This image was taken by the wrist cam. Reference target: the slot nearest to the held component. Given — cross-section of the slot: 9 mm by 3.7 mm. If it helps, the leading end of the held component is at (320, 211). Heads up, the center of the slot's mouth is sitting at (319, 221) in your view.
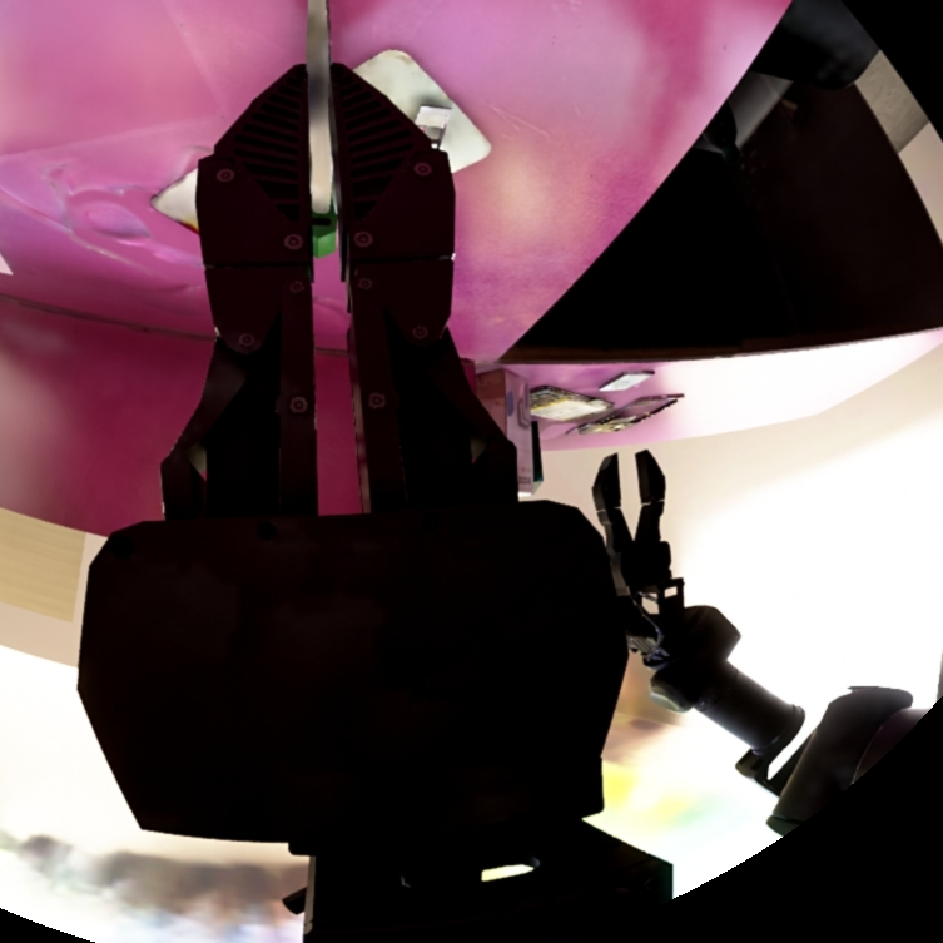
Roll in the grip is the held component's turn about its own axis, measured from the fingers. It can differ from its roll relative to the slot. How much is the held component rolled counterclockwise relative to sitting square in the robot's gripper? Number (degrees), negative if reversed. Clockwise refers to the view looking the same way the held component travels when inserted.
-10
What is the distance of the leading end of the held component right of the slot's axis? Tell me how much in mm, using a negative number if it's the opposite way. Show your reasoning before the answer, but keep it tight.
Leading end at (320, 211), slot at (319, 221)
Gap along the axis ≈ 1.5 mm
Pushed straight in, it lands at (320, 213)
Its miss has a component of 1.4 px right
Scale that way ≈ 2.39 px/mm
Offset = 1.4 / 2.39 = 0.6 mm
Final answer: 0.6
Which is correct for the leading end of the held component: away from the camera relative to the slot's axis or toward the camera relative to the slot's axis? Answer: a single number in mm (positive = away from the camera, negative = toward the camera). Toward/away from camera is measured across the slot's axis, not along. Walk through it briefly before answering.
Leading end at (320, 211), slot at (319, 221)
Gap along the axis ≈ 1.5 mm
Pushed straight in, it lands at (320, 213)
Its miss has a component of 8.1 px away from the camera
Scale that way ≈ 1.99 px/mm
Offset = 8.1 / 1.99 = 4.1 mm
Final answer: 4.1
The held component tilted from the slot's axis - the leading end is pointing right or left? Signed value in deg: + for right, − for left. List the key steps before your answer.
Leading end at (320, 211)
50 mm back along its center line: (320, 130)
If it were straight, that would be at (320, 130)
The difference has a component of 0.0 px left
At about 2.87 px/mm, that's 0.0 / 2.87 = 0.0 mm
Its back end leans asin(0.0 / 50) = 0° that way
Final answer: 0
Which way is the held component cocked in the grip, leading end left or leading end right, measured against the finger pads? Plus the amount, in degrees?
0°
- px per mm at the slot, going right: 2.4
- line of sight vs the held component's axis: 34°
